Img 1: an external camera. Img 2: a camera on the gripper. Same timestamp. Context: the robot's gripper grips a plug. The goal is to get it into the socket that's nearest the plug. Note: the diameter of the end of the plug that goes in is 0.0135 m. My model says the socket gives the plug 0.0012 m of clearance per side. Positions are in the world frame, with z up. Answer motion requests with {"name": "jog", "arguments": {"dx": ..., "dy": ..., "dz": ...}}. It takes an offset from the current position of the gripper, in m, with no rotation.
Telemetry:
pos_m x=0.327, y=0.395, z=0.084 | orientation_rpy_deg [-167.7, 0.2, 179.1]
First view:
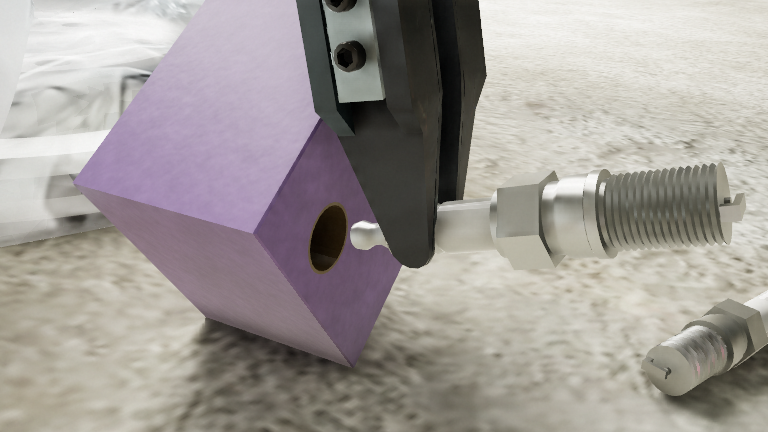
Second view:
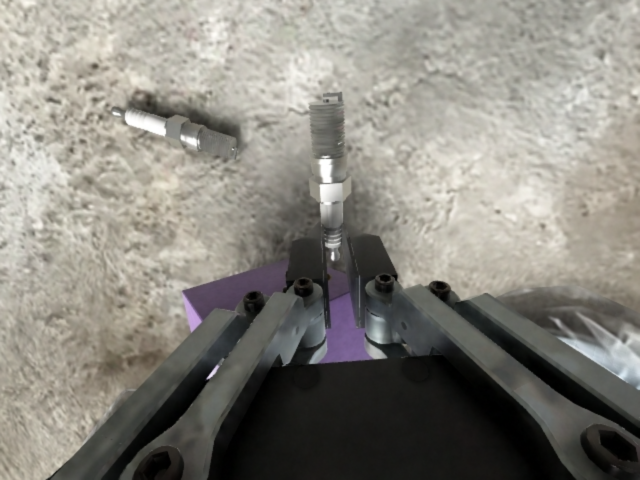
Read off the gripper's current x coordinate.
0.327 m
